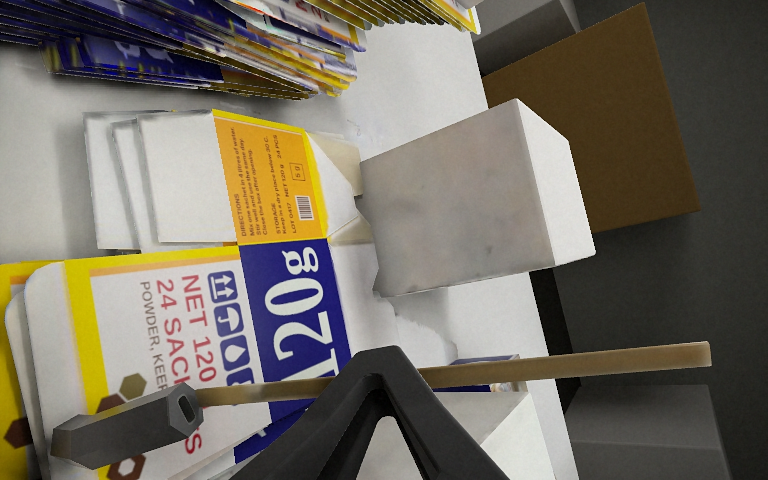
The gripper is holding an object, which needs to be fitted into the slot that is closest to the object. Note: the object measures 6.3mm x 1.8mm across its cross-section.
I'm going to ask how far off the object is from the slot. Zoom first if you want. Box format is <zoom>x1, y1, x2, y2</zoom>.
<zoom>150, 340, 270, 460</zoom>
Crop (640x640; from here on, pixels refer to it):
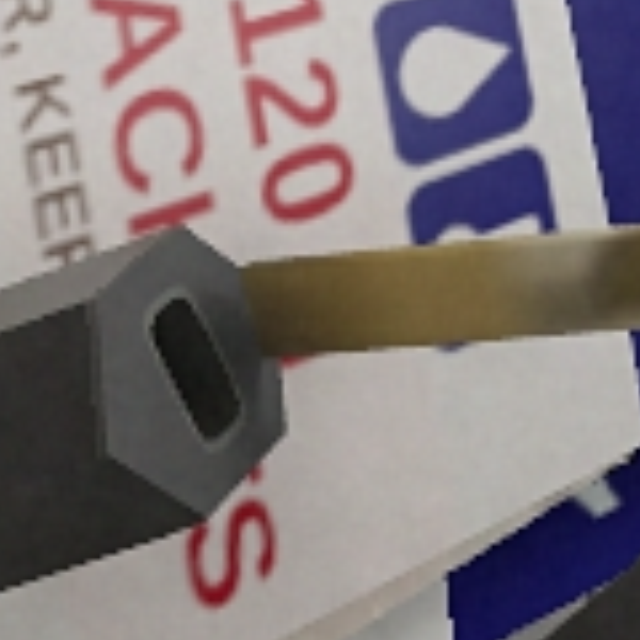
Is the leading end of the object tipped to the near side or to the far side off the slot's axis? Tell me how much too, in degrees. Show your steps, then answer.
If it were straight, the object would be seen about 52° from end-on
It's seen about 51° from end-on
Its tail end leans 52 - 51 = 1° to the near side, so its leading end points to the far side
Answer: 1° to the far side
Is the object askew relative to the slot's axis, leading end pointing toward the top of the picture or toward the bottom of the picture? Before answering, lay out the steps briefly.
Leading end at (260, 310)
20 mm back along its center line: (539, 285)
If it were straight, that would be at (531, 213)
The difference has a component of 70.4 px toward the bottom of the picture
At about 16.79 px/mm, that's 70.4 / 16.79 = 4.2 mm
Its tail end leans asin(4.2 / 20) = 12° that way, so its leading end points toward the top of the picture
Answer: Up
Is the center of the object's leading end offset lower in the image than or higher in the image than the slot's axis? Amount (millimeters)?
2.0 mm higher
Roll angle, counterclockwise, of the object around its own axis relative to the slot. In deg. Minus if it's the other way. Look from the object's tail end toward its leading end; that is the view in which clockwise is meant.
-1
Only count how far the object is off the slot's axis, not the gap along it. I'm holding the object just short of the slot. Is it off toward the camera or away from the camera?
It's off away from the camera.
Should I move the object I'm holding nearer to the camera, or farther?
I should move it nearer.
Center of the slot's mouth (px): (195, 368)
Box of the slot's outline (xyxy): [149, 296, 239, 441]
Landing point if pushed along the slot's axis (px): (230, 320)
